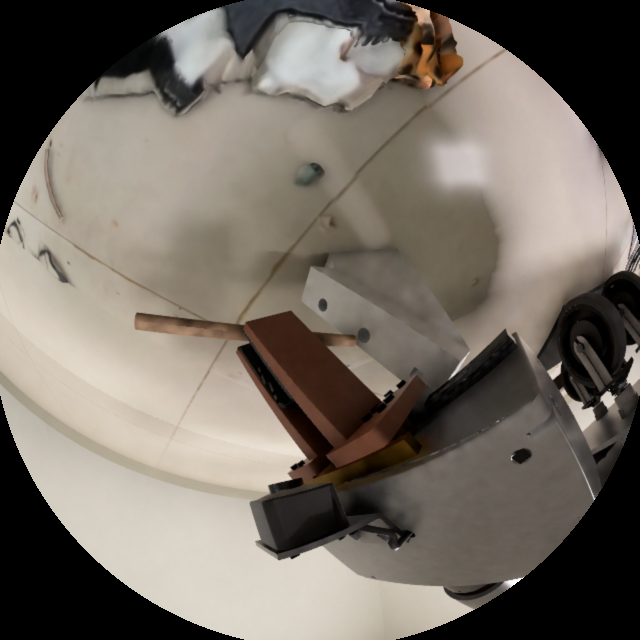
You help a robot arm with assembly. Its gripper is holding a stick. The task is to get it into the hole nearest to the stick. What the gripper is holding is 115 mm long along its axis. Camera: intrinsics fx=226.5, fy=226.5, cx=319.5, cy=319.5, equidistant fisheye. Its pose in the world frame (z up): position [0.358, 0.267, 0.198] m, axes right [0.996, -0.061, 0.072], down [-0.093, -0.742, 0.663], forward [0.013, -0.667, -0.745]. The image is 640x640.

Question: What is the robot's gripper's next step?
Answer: Tilt the stick's tail end 12.4° toward the bottom of the picture and 8.4° nearer to the camera, pivoting on its leading end. Shift the stick 0.2 cm toward the top of the picture and 0.7 cm nearer to the camera. Then slide it straight in.
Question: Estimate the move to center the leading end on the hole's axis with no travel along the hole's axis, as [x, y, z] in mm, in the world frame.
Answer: [4.1, 5.2, 1.7]
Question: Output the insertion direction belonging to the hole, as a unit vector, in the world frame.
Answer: [0.75, -0.43, -0.50]
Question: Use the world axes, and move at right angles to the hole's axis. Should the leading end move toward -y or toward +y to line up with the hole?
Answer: +y
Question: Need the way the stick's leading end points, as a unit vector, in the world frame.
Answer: [0.84, -0.47, -0.26]
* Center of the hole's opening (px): [363, 335]
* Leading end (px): [353, 340]
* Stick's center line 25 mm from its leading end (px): [317, 338]
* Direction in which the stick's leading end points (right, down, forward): [0.85, 0.10, 0.52]
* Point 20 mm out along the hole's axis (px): [340, 340]
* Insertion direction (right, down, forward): [0.74, -0.08, 0.67]
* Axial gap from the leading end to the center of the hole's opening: 0.3 cm
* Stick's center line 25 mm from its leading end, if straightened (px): [322, 347]
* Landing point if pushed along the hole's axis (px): [355, 339]
